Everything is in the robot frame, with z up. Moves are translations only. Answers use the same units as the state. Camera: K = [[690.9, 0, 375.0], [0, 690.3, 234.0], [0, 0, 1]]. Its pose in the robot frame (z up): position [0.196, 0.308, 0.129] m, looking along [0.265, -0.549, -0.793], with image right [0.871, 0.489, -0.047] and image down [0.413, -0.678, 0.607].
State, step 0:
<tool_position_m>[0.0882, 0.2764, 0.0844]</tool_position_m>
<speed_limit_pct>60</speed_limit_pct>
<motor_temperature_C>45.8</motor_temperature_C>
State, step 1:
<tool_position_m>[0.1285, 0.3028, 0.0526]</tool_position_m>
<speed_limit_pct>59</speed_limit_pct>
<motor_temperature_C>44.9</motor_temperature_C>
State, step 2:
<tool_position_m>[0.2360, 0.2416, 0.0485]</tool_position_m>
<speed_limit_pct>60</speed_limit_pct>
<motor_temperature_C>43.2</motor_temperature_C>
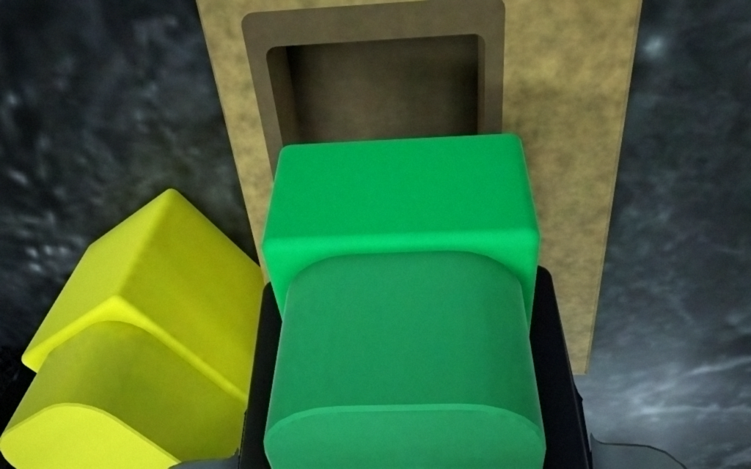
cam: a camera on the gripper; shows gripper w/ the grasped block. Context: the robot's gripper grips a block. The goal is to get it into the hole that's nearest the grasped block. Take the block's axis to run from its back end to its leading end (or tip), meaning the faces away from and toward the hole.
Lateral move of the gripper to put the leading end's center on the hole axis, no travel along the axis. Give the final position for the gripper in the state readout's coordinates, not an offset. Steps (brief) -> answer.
Now at [0.2360, 0.2416, 0.0485]
Move by [-0.0045, -0.0005, 0.0000]
x: 0.2360 - 0.0045 = 0.2315
y: 0.2416 - 0.0005 = 0.2411
z: 0.0485 + 0.0000 = 0.0485
Final answer: [0.2315, 0.2411, 0.0485]
